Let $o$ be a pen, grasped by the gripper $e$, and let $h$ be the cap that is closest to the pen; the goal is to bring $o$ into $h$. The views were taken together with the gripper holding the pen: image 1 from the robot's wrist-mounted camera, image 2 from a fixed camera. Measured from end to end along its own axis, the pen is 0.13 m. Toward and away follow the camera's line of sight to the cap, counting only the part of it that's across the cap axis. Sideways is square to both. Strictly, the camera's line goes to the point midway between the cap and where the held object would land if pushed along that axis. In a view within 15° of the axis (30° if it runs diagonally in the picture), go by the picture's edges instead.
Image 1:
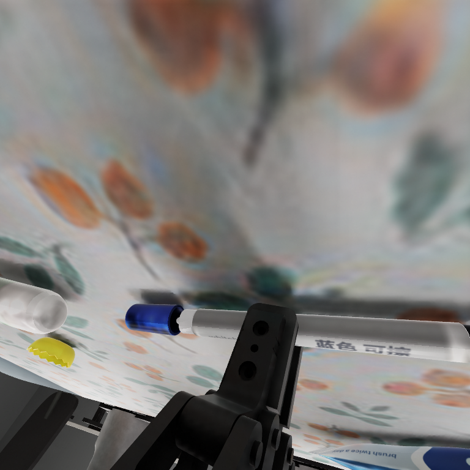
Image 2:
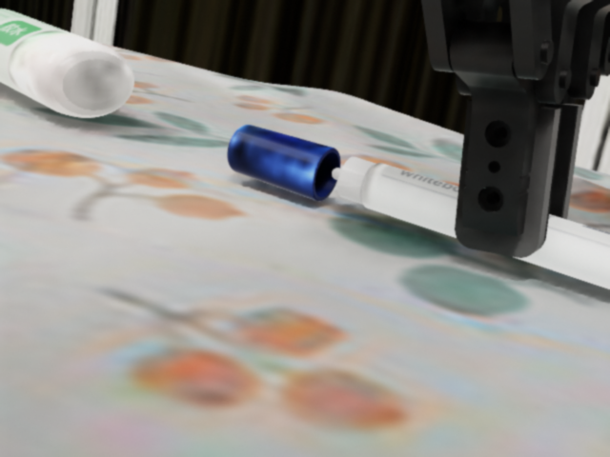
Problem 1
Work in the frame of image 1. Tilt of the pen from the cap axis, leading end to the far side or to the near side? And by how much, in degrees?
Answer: 0.4° to the near side

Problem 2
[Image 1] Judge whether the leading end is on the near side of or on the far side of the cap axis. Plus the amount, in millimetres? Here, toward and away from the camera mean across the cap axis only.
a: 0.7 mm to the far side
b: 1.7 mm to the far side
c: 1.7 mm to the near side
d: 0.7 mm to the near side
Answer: c

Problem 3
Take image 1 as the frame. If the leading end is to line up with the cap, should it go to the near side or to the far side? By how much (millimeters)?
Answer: 1.7 mm to the far side

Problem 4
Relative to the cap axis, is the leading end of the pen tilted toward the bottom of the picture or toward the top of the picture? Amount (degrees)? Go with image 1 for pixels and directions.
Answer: 0.1° down
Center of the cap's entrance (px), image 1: (177, 319)
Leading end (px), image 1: (176, 320)
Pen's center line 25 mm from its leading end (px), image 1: (218, 323)
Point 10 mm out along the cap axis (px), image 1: (192, 321)
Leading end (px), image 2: (332, 172)
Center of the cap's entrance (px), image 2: (327, 175)
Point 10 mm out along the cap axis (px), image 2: (356, 184)
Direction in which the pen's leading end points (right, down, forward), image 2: [-0.84, -0.30, 0.45]
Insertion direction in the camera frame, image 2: [-0.84, -0.30, 0.45]
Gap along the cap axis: 0.9 mm
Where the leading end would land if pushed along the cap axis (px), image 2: (330, 171)
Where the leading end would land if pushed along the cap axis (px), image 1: (175, 320)
